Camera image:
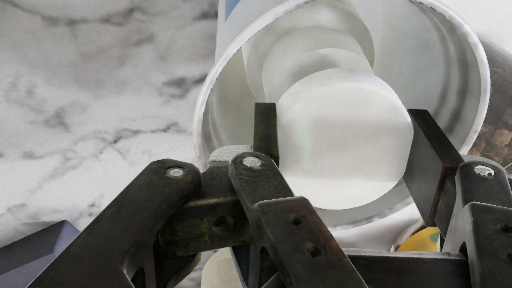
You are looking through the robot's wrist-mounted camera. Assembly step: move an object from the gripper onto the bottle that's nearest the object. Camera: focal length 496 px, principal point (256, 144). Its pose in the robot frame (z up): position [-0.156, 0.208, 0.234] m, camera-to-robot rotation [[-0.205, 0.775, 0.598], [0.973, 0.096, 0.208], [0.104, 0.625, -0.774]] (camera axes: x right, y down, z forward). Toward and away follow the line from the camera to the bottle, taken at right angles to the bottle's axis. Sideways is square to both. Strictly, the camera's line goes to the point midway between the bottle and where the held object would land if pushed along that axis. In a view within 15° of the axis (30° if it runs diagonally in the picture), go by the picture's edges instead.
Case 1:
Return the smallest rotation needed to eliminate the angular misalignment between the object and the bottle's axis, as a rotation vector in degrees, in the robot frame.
[-7, 10, 0]
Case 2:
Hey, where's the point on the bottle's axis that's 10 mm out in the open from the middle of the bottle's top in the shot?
(328, 114)
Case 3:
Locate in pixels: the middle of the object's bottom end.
(336, 132)
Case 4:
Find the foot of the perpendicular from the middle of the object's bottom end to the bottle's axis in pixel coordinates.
(333, 126)
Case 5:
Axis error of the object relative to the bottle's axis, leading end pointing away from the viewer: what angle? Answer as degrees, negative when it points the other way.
12
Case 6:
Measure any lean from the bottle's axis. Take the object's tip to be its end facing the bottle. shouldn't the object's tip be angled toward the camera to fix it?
yes
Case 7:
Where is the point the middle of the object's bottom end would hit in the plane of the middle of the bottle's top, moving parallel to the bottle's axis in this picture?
(325, 104)
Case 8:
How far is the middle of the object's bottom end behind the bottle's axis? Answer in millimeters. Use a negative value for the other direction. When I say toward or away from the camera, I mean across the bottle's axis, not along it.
3
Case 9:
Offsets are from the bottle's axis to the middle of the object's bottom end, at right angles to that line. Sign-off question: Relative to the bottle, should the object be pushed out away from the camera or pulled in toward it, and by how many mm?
In toward the camera, 3 mm
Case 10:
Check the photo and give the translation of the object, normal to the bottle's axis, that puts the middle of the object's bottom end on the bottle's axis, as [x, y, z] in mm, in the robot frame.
[-2.3, -1.8, 0.0]
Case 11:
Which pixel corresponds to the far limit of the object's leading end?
(355, 186)
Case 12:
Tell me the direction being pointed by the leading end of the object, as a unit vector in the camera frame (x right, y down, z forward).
[-0.02, -0.47, 0.88]
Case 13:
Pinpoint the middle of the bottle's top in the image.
(322, 98)
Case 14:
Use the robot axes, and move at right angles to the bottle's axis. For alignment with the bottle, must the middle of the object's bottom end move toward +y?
No
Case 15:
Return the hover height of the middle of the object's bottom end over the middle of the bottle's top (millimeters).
18 mm
